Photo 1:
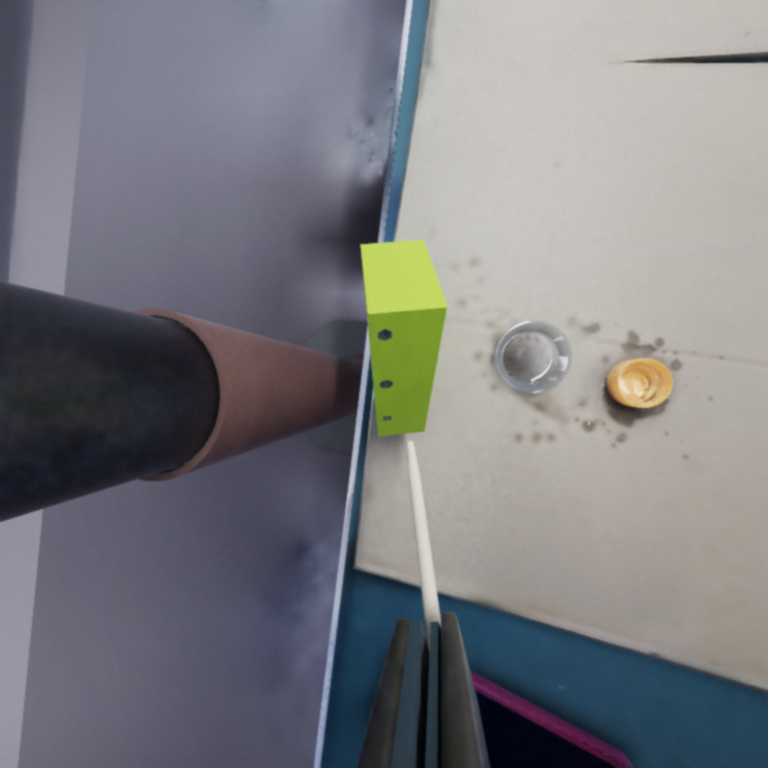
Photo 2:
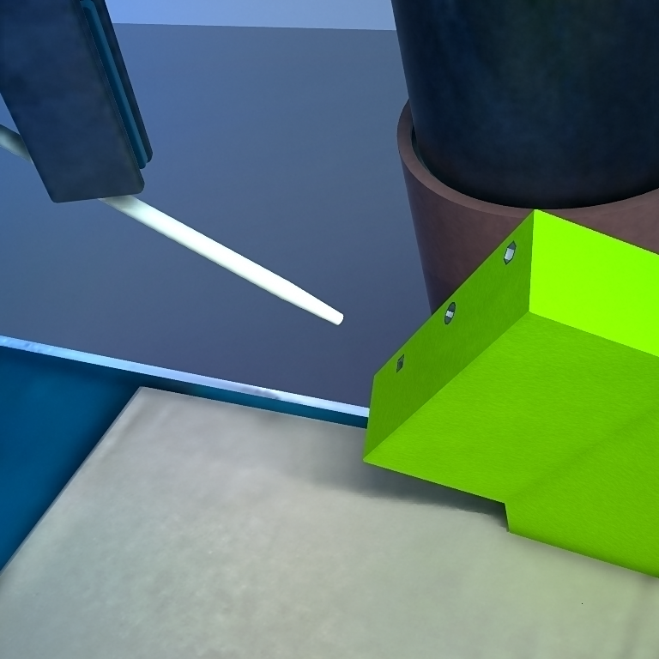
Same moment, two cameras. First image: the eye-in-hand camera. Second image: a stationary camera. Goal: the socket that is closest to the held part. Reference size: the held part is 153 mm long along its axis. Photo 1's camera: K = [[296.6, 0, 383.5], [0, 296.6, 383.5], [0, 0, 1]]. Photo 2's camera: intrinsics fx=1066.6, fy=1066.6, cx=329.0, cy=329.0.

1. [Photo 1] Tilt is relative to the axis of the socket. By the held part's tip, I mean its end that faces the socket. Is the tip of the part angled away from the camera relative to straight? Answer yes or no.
yes

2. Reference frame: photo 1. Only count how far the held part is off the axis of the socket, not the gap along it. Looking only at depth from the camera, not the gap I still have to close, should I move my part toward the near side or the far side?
Toward the near side.

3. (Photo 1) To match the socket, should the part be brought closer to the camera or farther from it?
Closer

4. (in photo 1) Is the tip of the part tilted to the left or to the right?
The tip is tilted to the right.

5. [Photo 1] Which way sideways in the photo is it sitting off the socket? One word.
right

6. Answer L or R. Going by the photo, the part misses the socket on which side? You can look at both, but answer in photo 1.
R
